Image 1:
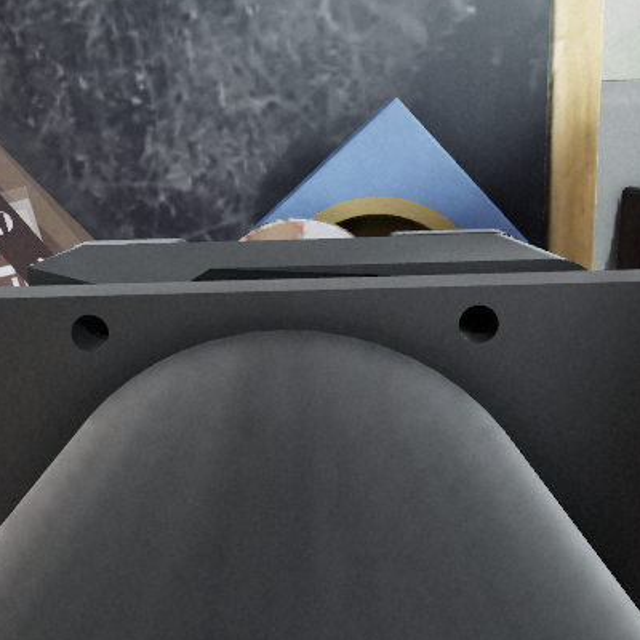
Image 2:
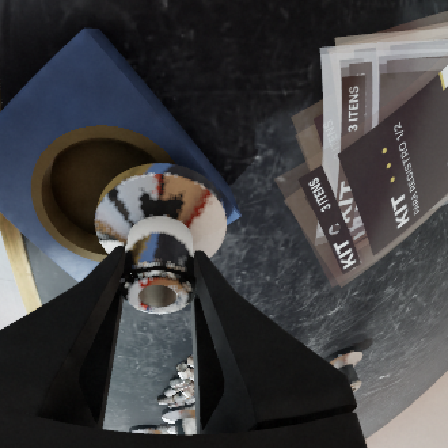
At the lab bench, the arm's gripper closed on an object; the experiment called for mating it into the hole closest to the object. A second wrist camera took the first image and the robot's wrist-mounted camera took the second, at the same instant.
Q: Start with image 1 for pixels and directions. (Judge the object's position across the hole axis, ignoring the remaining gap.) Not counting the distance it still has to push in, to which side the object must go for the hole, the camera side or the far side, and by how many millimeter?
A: To the far side, 5 mm.
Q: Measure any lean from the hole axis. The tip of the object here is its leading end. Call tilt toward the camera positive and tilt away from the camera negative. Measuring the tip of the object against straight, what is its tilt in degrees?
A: -5°
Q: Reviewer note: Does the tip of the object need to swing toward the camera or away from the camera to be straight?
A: The tip needs to swing 5° toward the camera.
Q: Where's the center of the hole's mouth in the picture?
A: (376, 309)
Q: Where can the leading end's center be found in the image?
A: (298, 305)
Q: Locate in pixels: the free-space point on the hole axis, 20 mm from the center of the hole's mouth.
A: (382, 329)
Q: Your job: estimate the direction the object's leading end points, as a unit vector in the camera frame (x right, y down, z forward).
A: [0.06, -0.09, 0.99]
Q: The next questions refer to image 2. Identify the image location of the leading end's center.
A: (160, 219)
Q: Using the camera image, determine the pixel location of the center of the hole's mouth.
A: (106, 203)
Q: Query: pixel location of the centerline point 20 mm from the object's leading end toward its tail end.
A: (159, 250)
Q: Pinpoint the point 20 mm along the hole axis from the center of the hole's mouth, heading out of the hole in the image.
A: (99, 228)
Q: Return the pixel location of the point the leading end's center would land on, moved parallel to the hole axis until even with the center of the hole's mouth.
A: (160, 211)
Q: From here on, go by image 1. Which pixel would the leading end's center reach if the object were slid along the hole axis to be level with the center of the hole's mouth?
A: (299, 300)
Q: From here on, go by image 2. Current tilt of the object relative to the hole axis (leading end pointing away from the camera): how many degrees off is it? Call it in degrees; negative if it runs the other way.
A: -5
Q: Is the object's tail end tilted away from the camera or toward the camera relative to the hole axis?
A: Away
